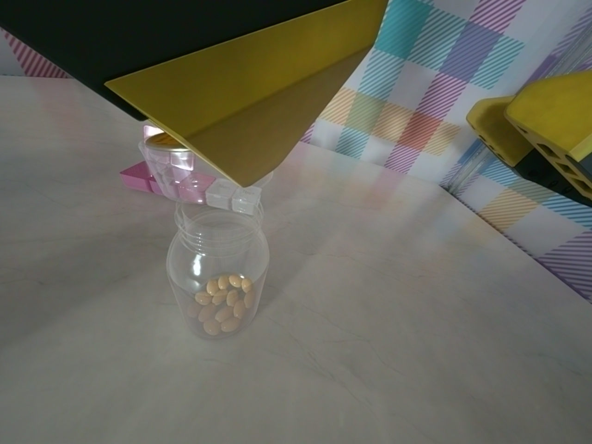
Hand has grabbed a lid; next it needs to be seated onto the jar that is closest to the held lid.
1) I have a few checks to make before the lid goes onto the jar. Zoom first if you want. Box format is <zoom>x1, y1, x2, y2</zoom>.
<zoom>110, 100, 300, 290</zoom>
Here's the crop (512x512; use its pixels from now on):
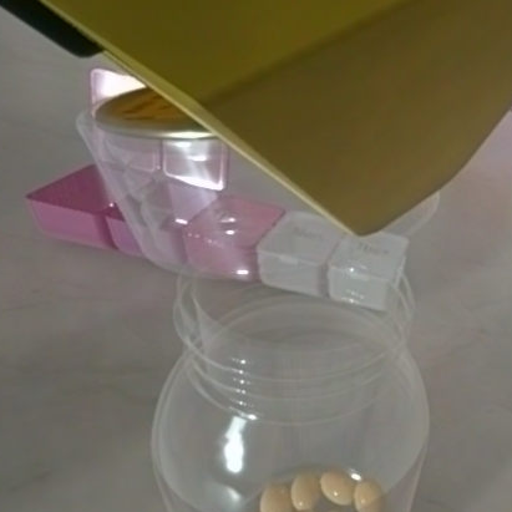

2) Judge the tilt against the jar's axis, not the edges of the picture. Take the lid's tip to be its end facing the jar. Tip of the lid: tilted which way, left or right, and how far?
15° to the right

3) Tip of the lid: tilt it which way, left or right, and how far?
15° to the left

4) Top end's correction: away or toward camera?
toward
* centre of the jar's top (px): (303, 279)
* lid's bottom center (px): (301, 207)
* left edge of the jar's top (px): (176, 275)
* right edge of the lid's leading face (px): (435, 188)
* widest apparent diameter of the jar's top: 235 px
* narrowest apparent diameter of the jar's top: 127 px
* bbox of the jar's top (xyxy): [175, 225, 410, 352]
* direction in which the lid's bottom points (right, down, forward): [0.02, 0.79, 0.61]
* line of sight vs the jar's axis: 54 degrees
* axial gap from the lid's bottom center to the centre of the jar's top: 12.3 mm
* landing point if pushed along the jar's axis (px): (302, 278)
